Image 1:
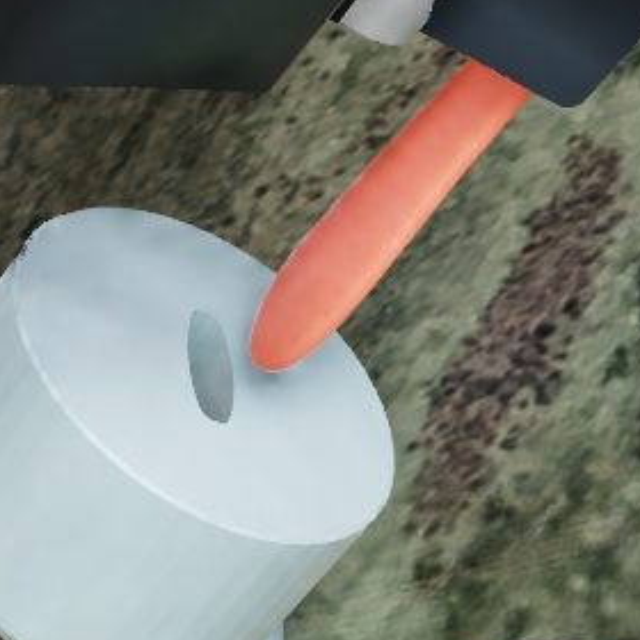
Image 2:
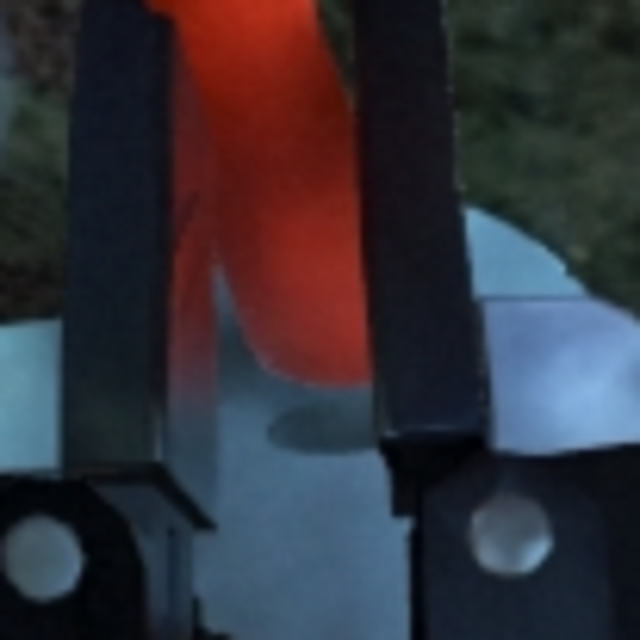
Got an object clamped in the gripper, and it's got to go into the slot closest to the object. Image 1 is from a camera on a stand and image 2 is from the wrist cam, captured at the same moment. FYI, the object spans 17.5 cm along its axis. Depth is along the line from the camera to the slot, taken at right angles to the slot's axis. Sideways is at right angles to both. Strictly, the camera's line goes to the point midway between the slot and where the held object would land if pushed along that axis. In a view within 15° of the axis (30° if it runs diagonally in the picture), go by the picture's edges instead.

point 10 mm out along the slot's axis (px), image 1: (247, 318)
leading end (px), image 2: (353, 379)
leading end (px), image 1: (253, 355)

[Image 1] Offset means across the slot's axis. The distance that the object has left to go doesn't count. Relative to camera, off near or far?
Far
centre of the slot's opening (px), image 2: (364, 422)
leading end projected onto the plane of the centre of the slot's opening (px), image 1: (237, 374)
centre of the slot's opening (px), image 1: (210, 365)
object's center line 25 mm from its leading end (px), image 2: (329, 304)
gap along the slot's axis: 4.2 mm
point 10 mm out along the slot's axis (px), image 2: (355, 401)

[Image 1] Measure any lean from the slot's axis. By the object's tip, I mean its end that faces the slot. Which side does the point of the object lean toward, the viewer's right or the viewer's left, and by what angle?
The viewer's left, 3°
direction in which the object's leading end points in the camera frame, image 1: [-0.52, 0.62, 0.59]
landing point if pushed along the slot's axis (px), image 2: (357, 388)
